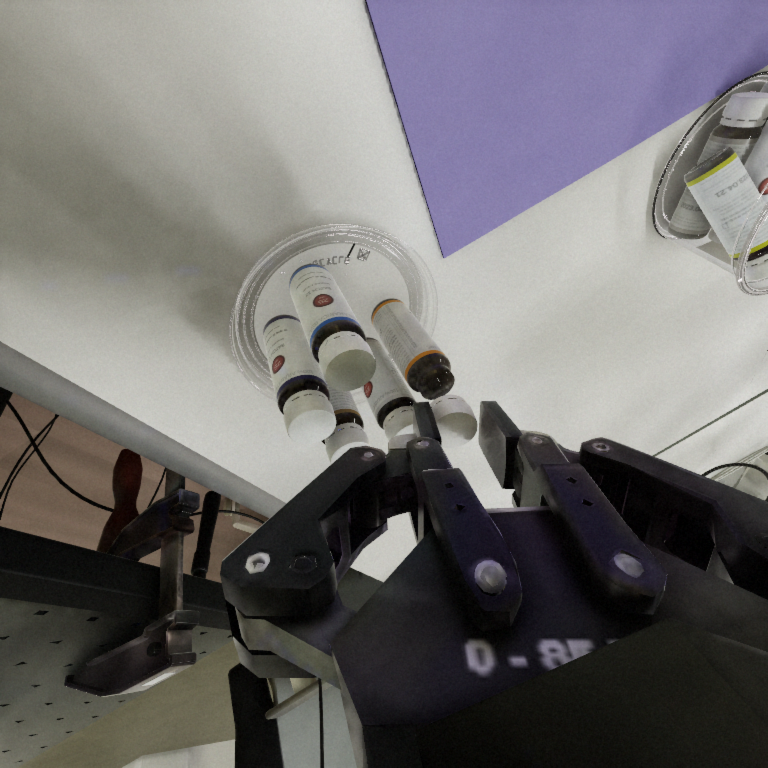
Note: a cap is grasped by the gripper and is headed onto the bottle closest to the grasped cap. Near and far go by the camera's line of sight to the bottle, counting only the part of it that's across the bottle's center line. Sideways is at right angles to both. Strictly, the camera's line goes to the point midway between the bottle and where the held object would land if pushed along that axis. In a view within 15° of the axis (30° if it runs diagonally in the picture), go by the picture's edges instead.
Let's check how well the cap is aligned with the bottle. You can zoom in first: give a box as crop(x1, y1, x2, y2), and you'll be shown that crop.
crop(380, 350, 500, 470)
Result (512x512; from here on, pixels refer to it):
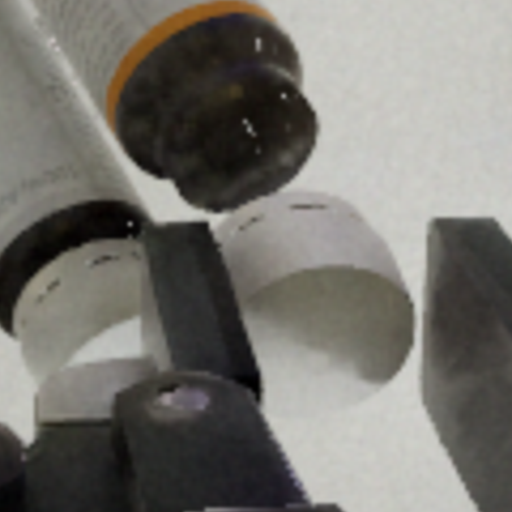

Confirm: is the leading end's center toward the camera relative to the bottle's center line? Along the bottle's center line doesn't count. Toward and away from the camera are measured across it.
no
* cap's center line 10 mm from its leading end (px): (309, 324)
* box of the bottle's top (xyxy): [175, 91, 318, 212]
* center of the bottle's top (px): (247, 153)

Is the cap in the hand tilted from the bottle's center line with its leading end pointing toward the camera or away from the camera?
away

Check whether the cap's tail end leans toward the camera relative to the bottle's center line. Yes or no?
yes
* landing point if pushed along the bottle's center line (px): (228, 180)
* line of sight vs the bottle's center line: 51°

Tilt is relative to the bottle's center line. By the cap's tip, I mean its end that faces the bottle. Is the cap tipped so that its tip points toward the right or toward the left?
Its tip points toward the right.

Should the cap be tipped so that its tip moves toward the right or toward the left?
Its tip should move toward the left.
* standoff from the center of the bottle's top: 14.3 mm
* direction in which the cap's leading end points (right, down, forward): [-0.11, -0.56, 0.82]
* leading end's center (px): (285, 265)
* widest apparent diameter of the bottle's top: 160 px
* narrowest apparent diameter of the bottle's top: 100 px
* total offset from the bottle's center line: 4.2 mm
